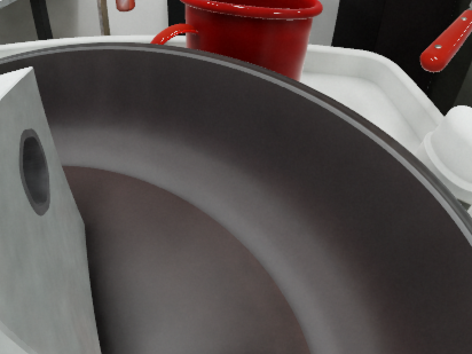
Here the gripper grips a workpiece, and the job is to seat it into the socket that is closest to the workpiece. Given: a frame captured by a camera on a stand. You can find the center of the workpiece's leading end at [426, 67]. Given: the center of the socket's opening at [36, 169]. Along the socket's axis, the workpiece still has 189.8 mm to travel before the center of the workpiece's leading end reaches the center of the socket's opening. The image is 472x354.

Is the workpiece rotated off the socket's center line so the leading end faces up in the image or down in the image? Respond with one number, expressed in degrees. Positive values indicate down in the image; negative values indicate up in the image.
19.5
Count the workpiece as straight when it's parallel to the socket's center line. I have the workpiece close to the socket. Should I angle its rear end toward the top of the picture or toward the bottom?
Bottom
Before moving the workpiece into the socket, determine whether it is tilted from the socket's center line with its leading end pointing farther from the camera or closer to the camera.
Farther
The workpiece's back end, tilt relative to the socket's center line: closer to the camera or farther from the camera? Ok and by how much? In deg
Closer, 13.2°
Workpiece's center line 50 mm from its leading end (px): [456, 34]
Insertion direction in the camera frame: [-0.93, 0.23, -0.28]
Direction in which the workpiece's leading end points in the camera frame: [-0.84, 0.55, -0.05]
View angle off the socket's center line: 73.5°
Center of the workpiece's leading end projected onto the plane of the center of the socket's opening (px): [33, 160]
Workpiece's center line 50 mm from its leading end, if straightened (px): [452, 61]
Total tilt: 23.4°
